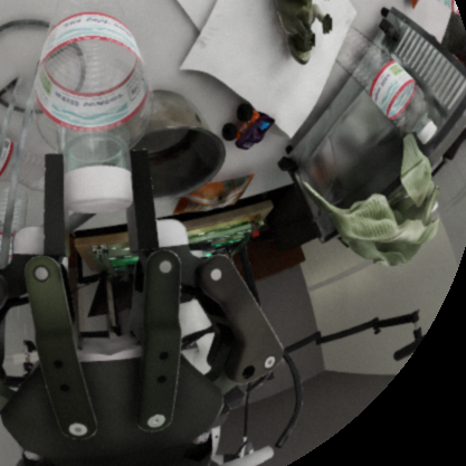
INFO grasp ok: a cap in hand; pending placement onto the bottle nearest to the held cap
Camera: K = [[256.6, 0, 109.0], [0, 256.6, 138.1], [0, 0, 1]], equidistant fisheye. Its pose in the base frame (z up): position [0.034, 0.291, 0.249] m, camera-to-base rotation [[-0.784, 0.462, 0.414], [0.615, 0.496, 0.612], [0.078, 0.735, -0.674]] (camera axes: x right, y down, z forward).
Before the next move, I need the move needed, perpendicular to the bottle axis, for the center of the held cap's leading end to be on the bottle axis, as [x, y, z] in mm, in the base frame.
[0.1, -0.2, 0.0]
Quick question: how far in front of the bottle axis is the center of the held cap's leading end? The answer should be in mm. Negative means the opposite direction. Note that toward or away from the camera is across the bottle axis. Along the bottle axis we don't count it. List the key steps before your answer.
Leading end at [97, 179], bottle at [95, 157]
Gap along the axis ≈ 10.6 mm
Pushed straight on, it lands at [96, 157]
Its miss has a component of 0.2 px away from the viewer
Scale that way ≈ 1.49 px/mm
Offset = 0.2 / 1.49 = 0.1 mm
Answer: -0.1
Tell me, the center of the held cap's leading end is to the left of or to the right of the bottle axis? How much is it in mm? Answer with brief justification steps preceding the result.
Leading end at [97, 179], bottle at [95, 157]
Gap along the axis ≈ 10.6 mm
Pushed straight on, it lands at [96, 157]
Its miss has a component of 0.5 px to the right
Scale that way ≈ 2.4 px/mm
Offset = 0.5 / 2.4 = 0.2 mm
Answer: 0.2 mm right
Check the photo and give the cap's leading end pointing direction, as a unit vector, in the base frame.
[-0.16, -0.19, -0.97]
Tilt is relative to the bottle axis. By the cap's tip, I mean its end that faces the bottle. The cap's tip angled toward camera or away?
toward
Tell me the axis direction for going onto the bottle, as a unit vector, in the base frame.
[0.00, 0.00, -1.00]
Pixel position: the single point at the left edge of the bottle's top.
[61, 159]
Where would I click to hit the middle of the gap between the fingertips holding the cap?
[96, 162]
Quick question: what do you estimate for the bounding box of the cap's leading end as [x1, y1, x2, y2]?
[62, 165, 132, 189]
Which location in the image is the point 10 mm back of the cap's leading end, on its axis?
[98, 203]
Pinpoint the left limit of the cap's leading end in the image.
[62, 180]
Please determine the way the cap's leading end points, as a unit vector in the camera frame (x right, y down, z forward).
[-0.07, -0.88, 0.47]
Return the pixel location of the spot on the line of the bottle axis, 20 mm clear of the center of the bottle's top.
[98, 199]
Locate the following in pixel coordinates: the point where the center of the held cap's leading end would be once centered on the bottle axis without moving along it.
[96, 178]
